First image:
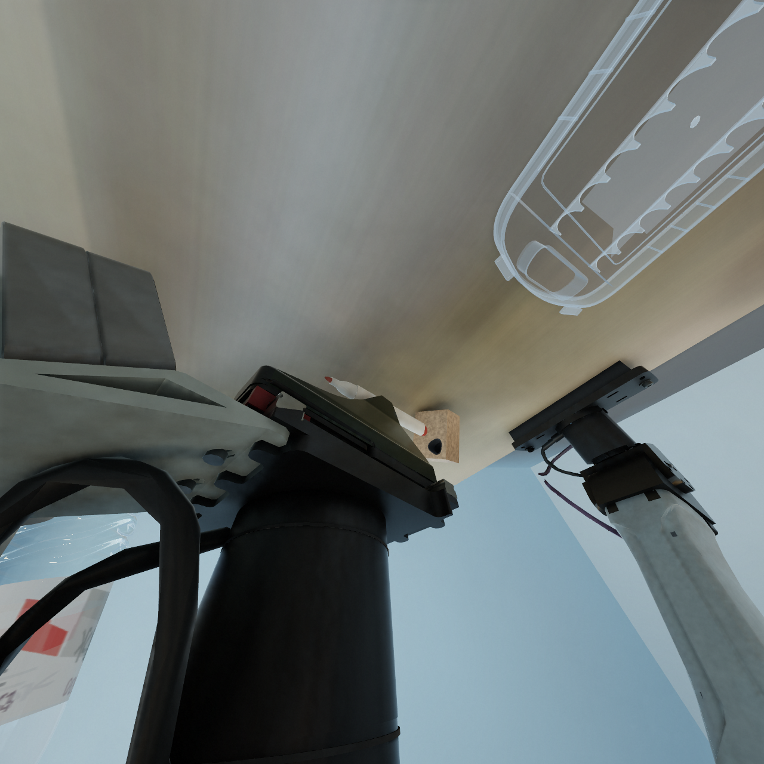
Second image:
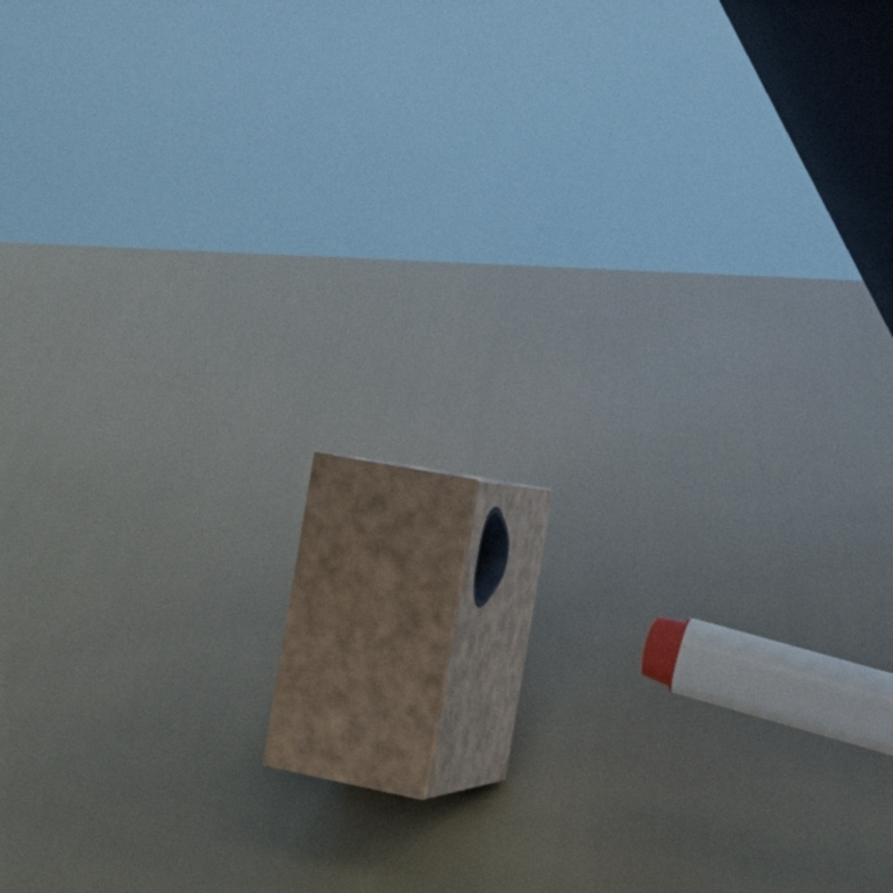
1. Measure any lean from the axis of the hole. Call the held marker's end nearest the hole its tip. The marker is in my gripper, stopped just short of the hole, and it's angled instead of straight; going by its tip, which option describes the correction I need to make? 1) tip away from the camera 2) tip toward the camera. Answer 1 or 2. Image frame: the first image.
1
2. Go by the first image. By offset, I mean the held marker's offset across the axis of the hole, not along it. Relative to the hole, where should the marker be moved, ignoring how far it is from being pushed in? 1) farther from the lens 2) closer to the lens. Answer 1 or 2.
1
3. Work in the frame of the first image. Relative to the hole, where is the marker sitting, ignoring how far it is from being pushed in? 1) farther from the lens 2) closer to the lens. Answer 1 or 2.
2
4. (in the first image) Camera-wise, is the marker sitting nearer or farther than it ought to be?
nearer
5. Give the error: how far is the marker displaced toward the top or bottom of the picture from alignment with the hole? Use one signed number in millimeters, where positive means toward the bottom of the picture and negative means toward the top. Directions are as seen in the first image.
-10.1 mm
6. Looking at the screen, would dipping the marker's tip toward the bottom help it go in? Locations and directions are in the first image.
No
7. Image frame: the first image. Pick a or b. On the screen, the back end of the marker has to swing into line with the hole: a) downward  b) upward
a
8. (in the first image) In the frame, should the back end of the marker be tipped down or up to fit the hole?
down
